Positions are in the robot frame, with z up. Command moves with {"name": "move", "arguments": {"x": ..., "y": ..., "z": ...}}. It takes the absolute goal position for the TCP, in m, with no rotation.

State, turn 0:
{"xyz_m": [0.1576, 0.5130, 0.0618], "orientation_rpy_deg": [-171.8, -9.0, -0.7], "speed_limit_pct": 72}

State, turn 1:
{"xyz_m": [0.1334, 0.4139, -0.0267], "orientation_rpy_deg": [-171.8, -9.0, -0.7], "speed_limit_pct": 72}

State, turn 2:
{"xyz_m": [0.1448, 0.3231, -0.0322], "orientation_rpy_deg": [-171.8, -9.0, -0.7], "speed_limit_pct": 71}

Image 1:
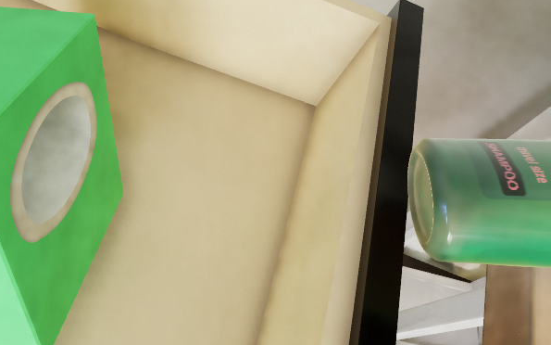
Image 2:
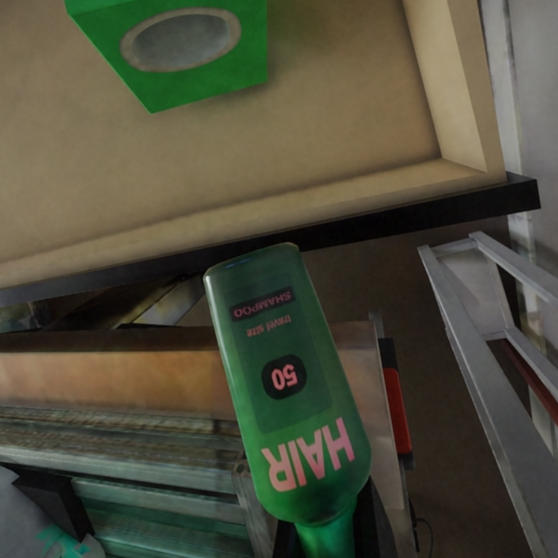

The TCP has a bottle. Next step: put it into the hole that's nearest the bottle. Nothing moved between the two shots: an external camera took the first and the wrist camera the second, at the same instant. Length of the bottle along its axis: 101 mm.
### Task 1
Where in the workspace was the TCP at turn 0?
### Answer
[0.1576, 0.5130, 0.0618]

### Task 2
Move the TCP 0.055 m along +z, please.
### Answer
{"name": "move", "arguments": {"x": 0.1448, "y": 0.3231, "z": 0.0228}}
